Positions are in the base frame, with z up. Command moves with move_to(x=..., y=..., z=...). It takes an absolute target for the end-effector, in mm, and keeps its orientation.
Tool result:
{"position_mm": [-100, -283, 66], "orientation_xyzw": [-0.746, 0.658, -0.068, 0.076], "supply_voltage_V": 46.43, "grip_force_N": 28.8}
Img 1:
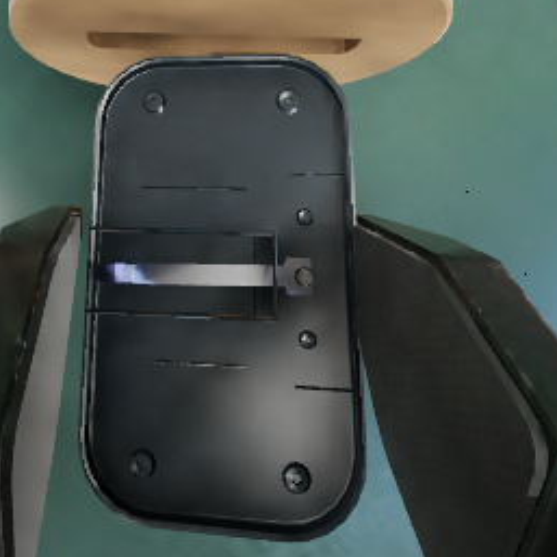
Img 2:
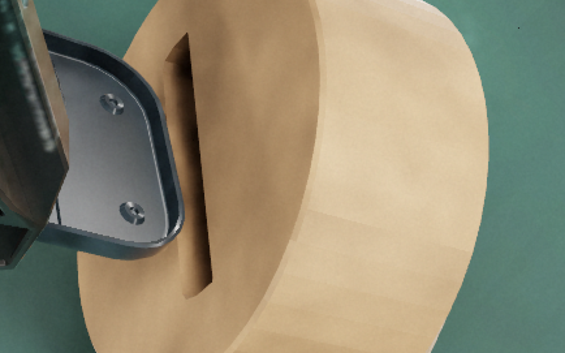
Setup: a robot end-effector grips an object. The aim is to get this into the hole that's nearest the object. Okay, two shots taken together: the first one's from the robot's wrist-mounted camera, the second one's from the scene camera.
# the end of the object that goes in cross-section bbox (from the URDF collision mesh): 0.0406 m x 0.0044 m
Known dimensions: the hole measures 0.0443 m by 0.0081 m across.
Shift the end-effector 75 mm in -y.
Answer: move_to(x=-100, y=-358, z=66)
